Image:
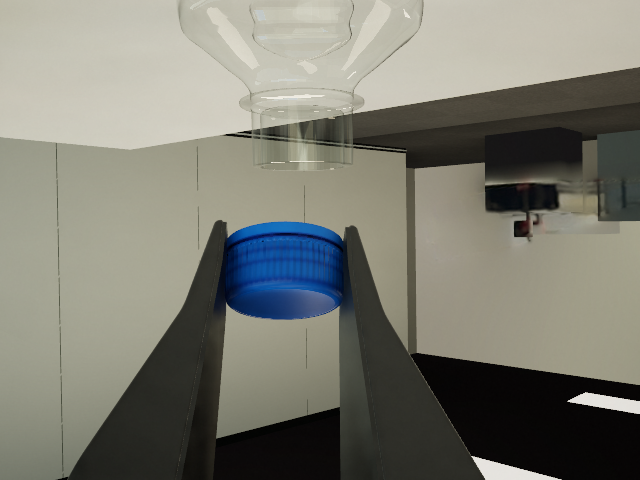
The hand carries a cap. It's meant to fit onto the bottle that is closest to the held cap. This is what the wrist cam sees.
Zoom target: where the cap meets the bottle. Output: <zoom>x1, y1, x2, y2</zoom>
<zoom>150, 100, 380, 330</zoom>
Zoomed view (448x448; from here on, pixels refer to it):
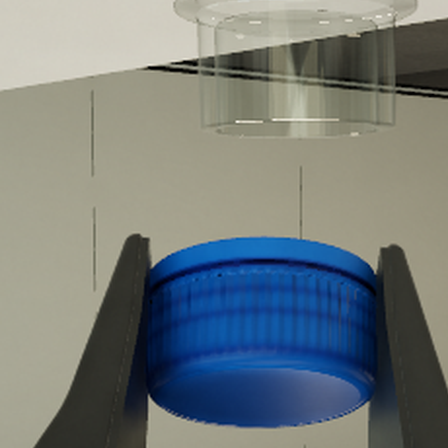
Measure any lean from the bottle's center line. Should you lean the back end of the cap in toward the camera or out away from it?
away
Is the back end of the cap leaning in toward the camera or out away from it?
toward
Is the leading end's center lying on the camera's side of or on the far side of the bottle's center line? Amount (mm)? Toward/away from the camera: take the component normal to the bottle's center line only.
Can't tell exactly from this view: somewhere between 0.0 mm and 12.0 mm to the far side. A closer look or another angle would help.
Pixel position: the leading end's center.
(262, 284)
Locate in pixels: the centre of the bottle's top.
(297, 130)
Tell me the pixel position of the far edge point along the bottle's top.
(296, 139)
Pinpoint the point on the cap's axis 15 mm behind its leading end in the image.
(262, 387)
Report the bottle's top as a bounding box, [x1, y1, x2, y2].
[199, 120, 395, 139]
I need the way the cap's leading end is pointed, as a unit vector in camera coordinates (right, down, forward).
[-0.03, -0.92, 0.39]
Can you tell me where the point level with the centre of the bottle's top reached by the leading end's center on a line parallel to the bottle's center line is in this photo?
(259, 133)
